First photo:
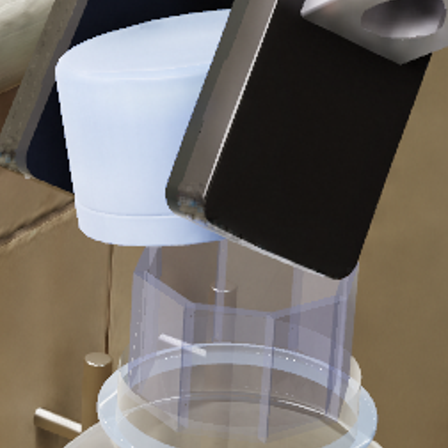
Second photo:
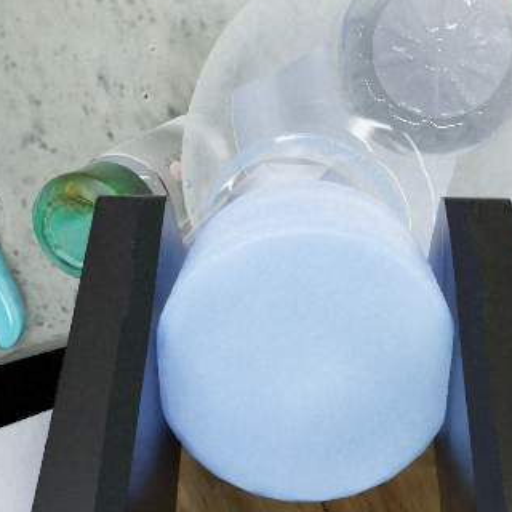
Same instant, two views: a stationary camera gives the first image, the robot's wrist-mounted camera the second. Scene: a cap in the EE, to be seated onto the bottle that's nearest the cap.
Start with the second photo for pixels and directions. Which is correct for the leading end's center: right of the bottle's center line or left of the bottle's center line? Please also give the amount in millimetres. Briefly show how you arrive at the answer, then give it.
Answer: Leading end at (306,304), bottle at (268,283)
Gap along the axis ≈ 4.9 mm
Pushed straight on, it lands at (316,287)
Its miss has a component of 48.0 px right
Scale that way ≈ 7.75 px/mm
Offset = 48.0 / 7.75 = 6.2 mm
Answer: 6.2 mm right
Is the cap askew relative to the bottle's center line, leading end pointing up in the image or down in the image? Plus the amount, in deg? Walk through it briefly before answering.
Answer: Leading end at (306,304)
10 mm back along its center line: (306,338)
If it were straight, that would be at (283,344)
The difference has a component of 7.3 px up in the image
At about 8.35 px/mm, that's 7.3 / 8.35 = 0.9 mm
Its back end leans asin(0.9 / 10) = 5° that way, so its leading end points down in the image
Answer: 5 degrees down
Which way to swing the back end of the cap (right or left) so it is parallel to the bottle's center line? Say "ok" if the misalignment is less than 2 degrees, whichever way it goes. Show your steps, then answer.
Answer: Leading end at (306,304)
10 mm back along its center line: (306,338)
If it were straight, that would be at (283,344)
The difference has a component of 22.8 px right
At about 9.19 px/mm, that's 22.8 / 9.19 = 2.5 mm
Its back end leans asin(2.5 / 10) = 14° that way, so its leading end points left
Answer: left
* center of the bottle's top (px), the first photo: (247,267)
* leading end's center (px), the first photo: (216,204)
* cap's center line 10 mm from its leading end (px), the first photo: (202,115)
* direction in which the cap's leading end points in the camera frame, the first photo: [0.15, 0.96, 0.25]
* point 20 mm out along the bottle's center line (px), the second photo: (211,362)
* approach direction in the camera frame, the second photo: [0.23, -0.37, 0.90]
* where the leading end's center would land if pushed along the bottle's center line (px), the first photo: (214,245)
